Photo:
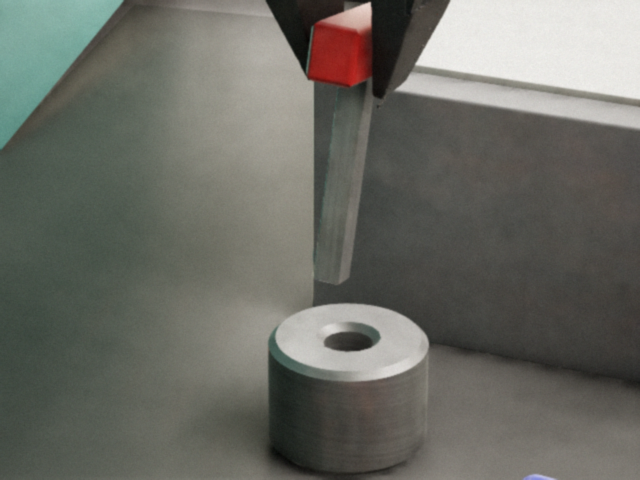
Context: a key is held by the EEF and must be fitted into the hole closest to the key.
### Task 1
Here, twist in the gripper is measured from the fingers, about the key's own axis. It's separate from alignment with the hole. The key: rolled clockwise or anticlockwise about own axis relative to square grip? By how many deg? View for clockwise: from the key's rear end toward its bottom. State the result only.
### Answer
anticlockwise, 11°
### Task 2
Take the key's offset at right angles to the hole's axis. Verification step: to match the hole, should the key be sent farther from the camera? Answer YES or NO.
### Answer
NO
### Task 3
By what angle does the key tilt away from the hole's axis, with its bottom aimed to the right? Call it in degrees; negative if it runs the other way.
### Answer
-7
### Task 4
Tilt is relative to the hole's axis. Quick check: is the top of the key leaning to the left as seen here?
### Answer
No.
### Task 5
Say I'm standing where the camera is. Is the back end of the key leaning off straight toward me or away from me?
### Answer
Away
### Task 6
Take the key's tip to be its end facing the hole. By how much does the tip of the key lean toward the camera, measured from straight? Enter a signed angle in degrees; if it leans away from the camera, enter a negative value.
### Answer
9°
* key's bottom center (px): (330, 279)
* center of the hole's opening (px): (348, 336)
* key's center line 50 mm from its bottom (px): (354, 101)
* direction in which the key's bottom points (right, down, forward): [-0.13, 0.95, 0.28]
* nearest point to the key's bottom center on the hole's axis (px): (348, 285)
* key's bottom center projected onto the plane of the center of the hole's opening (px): (330, 330)
